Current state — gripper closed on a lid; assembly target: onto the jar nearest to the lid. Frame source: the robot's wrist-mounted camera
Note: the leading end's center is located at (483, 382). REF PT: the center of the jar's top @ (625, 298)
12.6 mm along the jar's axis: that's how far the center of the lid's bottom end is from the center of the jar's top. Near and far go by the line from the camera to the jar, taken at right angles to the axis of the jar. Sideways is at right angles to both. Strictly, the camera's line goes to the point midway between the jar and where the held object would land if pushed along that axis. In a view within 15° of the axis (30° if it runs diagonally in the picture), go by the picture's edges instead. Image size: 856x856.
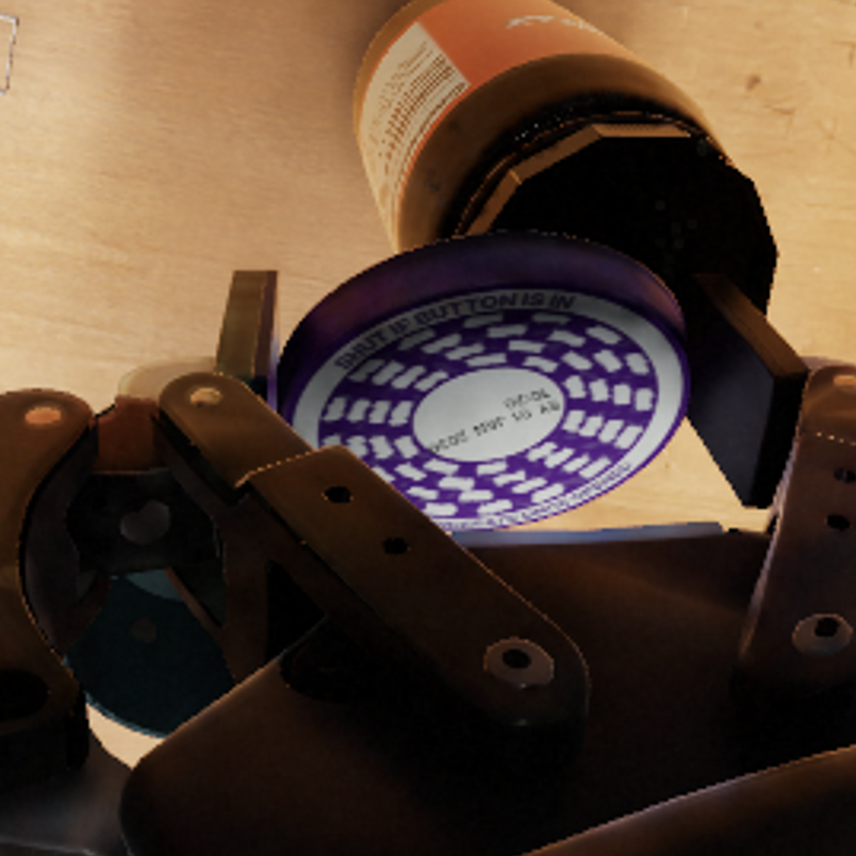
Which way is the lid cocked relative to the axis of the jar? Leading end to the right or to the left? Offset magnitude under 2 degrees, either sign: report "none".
Right

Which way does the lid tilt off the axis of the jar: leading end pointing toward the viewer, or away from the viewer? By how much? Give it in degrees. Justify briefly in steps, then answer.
Leading end at (483, 382)
10 mm back along its center line: (491, 432)
If it were straight, that would be at (496, 415)
The difference has a component of 14.3 px away from the viewer
At about 5.25 px/mm, that's 14.3 / 5.25 = 2.7 mm
Its back end leans asin(2.7 / 10) = 16° that way, so its leading end points toward the viewer
Answer: 16 degrees toward

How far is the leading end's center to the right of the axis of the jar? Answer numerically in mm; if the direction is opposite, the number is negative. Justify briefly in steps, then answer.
Leading end at (483, 382), jar at (625, 298)
Gap along the axis ≈ 12.6 mm
Pushed straight on, it lands at (468, 345)
Its miss has a component of 159.4 px to the left
Scale that way ≈ 5.79 px/mm
Offset = 159.4 / 5.79 = 27.5 mm
Answer: -27.5
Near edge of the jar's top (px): (551, 158)
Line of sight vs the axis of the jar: 33 degrees
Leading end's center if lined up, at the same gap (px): (649, 331)
